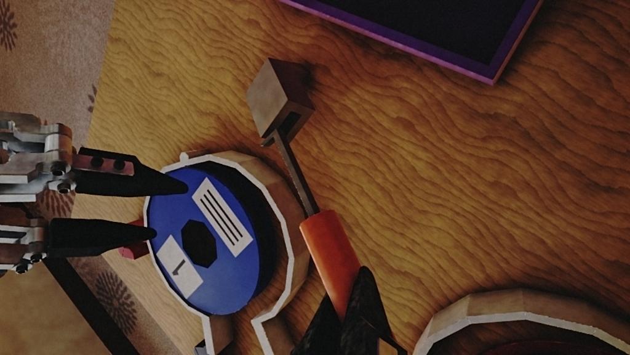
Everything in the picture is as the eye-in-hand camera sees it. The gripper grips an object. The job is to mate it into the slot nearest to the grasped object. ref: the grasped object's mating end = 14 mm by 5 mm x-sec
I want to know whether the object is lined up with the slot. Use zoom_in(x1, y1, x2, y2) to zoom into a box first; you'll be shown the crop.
zoom_in(210, 70, 370, 230)
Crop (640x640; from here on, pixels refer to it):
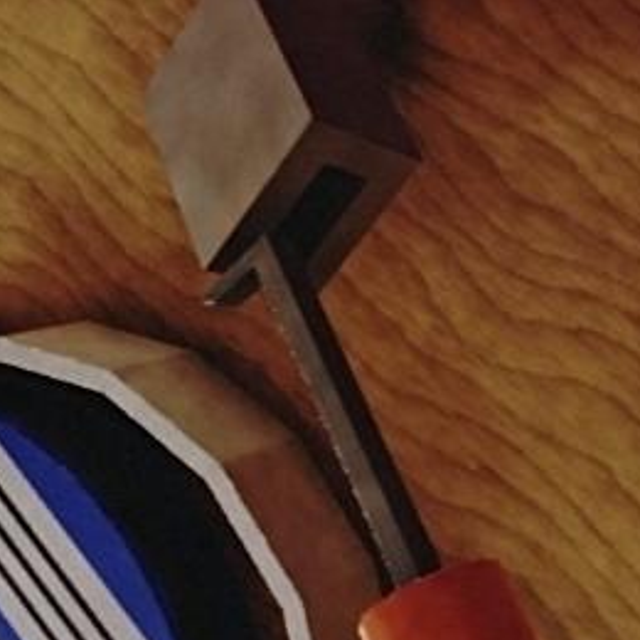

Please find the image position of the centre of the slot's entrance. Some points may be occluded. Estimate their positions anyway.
[313, 217]

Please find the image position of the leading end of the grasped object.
[244, 266]

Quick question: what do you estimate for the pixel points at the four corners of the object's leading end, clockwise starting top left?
[197, 295], [265, 231], [292, 237], [224, 299]

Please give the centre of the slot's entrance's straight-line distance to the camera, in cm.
17.8 cm

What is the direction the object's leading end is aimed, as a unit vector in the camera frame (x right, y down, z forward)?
[-0.41, -0.85, 0.33]

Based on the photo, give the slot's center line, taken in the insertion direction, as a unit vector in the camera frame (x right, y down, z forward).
[-0.34, -0.75, 0.56]

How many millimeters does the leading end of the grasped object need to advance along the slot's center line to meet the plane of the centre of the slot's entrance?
5 mm

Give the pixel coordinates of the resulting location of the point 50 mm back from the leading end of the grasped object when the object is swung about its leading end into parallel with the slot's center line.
[367, 581]

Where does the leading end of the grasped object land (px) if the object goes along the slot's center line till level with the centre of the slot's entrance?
[233, 238]

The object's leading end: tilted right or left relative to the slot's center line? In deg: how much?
left, 2°

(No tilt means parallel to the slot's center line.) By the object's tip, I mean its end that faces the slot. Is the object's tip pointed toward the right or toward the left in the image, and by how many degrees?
Toward the left, 2°

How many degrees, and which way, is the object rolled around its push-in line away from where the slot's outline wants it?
6° clockwise.

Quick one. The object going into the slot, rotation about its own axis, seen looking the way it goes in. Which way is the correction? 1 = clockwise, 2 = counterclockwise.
2

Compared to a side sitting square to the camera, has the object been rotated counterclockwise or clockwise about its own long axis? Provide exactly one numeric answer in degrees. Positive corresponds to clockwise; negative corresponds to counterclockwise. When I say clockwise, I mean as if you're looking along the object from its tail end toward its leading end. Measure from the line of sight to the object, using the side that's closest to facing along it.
-36

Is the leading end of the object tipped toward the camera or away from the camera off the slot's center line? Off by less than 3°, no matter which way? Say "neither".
toward

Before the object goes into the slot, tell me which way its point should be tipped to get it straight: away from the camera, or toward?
Away

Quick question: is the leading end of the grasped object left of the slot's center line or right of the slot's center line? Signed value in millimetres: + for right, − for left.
-11

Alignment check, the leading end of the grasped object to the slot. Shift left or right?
right
